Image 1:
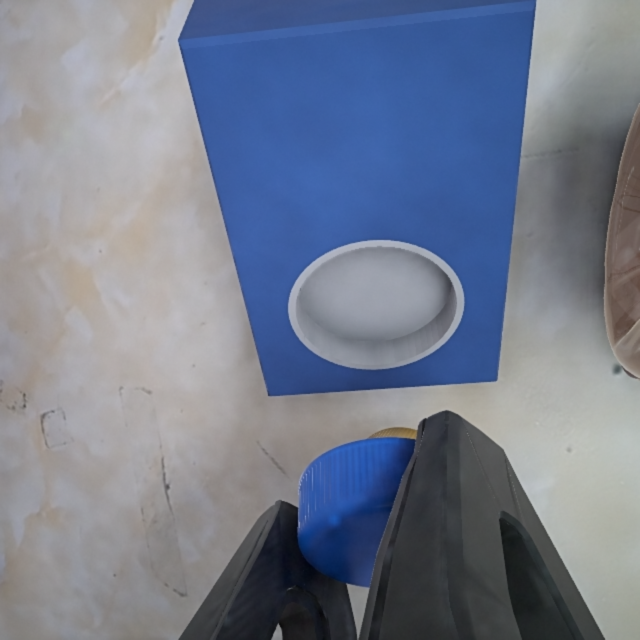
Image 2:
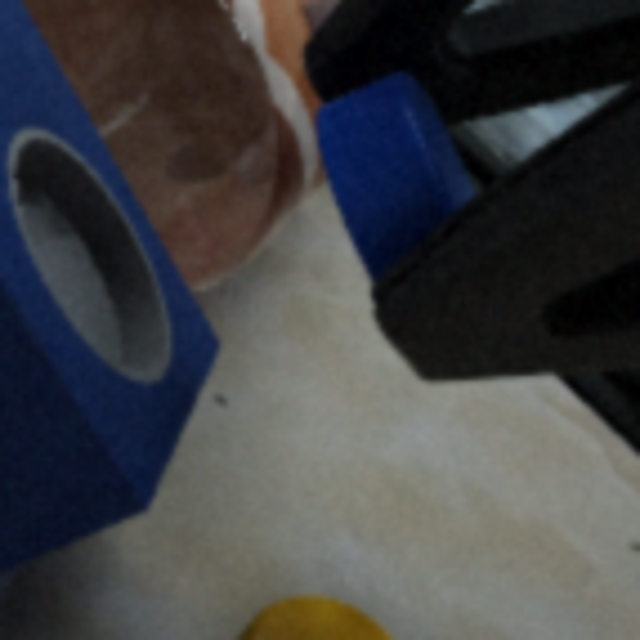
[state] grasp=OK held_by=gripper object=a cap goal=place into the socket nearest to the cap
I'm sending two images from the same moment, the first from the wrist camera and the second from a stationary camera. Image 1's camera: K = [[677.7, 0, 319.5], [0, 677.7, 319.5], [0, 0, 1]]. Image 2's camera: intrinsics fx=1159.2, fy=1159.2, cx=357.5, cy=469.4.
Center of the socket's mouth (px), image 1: [375, 310]
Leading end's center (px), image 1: [387, 489]
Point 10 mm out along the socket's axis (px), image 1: [378, 348]
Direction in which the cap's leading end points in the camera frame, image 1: [0.03, -0.70, 0.71]
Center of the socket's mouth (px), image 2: [96, 256]
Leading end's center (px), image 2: [373, 227]
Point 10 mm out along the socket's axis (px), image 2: [166, 221]
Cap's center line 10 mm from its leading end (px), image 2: [451, 191]
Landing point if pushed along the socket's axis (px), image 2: [144, 336]
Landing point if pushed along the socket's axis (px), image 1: [377, 351]

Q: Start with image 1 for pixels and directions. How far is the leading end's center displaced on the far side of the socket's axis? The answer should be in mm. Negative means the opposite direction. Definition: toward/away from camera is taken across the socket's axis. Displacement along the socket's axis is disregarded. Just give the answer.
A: 11.2

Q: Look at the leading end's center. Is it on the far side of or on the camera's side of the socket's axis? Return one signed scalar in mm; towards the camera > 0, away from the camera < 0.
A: -11.2

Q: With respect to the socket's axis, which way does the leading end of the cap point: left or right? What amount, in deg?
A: Right, 1°

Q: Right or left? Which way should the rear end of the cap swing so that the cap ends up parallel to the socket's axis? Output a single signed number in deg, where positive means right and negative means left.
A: 1
